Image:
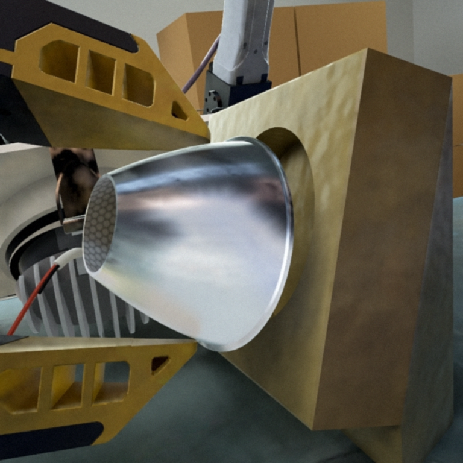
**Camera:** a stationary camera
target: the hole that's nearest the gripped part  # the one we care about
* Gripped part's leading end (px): [223, 242]
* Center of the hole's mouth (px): [258, 224]
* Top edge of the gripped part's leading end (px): [238, 137]
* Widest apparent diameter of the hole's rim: 197 px
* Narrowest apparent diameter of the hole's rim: 92 px
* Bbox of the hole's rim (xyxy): [219, 127, 314, 323]
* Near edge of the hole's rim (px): [313, 229]
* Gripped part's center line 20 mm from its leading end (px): [172, 235]
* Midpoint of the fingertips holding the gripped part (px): [201, 238]
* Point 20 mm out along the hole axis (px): [211, 217]
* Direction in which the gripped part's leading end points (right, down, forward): [0.83, 0.13, 0.55]
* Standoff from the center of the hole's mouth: 18.4 mm
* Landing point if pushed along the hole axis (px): [268, 247]
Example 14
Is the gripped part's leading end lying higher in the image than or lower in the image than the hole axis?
Lower
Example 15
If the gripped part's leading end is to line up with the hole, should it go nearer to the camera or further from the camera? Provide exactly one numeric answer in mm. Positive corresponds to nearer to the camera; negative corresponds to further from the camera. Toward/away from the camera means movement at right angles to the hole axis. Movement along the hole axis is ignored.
-10.4
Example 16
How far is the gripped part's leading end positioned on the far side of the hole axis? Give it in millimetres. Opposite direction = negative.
-10.4
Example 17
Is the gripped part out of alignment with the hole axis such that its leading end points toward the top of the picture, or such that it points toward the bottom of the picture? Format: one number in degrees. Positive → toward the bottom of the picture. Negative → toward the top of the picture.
1
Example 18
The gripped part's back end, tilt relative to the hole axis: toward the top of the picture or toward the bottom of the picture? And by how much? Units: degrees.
Up, 1 degree
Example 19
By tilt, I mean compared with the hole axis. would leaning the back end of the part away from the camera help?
yes
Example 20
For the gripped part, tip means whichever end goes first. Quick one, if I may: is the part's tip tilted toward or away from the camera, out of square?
Away
